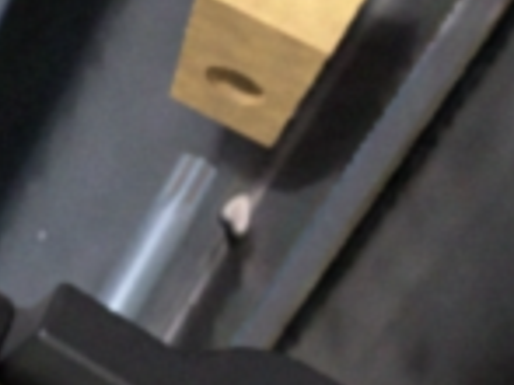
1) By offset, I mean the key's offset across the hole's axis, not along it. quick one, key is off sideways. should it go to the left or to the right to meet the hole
to the left
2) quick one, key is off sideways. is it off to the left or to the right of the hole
to the right
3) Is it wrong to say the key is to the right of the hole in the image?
No
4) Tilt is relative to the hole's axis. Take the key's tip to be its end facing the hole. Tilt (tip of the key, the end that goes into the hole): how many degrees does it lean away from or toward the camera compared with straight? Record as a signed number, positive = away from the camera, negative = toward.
4.6°
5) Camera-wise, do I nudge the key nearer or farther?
nearer
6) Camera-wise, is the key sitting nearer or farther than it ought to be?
farther
